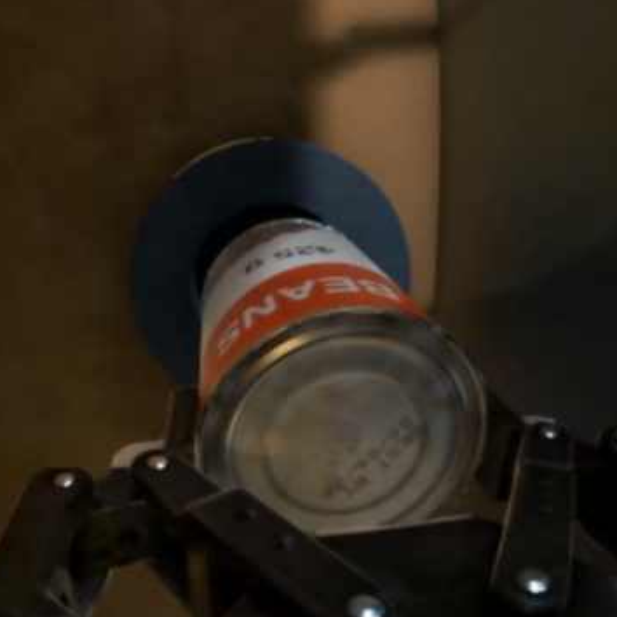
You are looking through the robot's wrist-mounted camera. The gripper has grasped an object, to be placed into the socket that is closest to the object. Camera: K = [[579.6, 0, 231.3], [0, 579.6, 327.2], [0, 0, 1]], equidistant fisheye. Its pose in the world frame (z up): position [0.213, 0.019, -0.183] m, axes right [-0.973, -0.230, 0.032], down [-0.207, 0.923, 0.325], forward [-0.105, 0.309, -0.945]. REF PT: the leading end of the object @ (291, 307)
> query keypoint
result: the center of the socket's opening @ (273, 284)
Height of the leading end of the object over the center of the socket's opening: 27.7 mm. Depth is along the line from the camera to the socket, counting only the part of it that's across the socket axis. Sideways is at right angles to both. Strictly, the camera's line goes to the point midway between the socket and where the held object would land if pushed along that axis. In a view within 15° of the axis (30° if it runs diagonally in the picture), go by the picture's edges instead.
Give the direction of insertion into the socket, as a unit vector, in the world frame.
[0.00, 0.00, -1.00]
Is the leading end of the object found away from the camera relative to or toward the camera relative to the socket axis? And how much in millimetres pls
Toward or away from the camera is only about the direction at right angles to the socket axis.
Away, 4 mm
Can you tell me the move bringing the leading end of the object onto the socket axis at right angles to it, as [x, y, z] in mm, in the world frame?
[5.2, -1.2, 0.0]
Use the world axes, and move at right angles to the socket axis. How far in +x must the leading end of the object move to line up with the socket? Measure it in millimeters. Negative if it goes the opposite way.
+5
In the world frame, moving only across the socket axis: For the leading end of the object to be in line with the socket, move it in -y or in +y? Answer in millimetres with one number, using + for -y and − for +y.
+1
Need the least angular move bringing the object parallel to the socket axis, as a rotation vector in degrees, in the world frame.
[2, 0, 0]
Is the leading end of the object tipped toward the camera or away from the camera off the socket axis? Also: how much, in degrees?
Toward, 1.5°
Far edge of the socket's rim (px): (302, 354)
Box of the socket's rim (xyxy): [191, 203, 353, 360]
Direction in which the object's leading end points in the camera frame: [-0.03, -0.35, 0.94]
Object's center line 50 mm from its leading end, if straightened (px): (310, 350)
